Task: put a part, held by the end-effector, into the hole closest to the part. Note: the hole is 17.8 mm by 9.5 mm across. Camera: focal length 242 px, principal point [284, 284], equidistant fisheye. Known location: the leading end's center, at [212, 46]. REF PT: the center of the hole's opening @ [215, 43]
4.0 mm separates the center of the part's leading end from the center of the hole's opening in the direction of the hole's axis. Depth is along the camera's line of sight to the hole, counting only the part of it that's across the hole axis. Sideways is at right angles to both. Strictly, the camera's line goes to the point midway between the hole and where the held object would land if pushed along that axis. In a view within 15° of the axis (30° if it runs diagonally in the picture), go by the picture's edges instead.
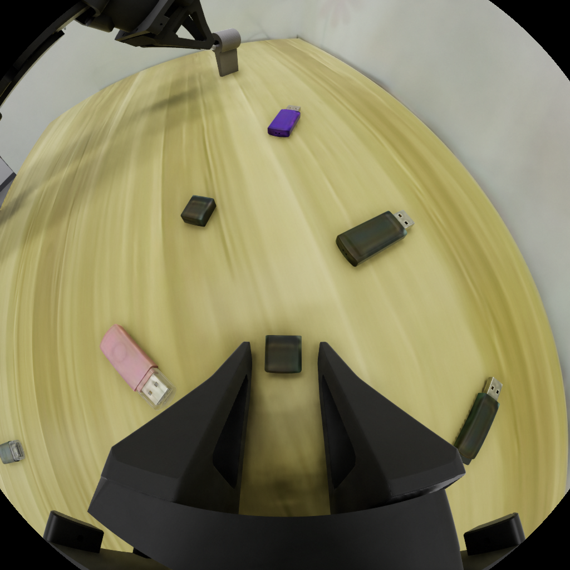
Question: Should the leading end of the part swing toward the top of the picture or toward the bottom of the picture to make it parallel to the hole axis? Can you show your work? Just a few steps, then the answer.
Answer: Leading end at [212, 46]
10 mm back along its center line: [206, 46]
If it were straight, that would be at [205, 48]
The difference has a component of 1.6 px toward the top of the picture
At about 0.68 px/mm, that's 1.6 / 0.68 = 2.4 mm
Its back end leans asin(2.4 / 10) = 14° that way, so its leading end points toward the bottom of the picture
Final answer: up
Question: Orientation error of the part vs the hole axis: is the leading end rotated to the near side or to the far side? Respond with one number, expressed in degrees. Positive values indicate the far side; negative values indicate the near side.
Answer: 8
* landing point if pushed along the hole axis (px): [215, 45]
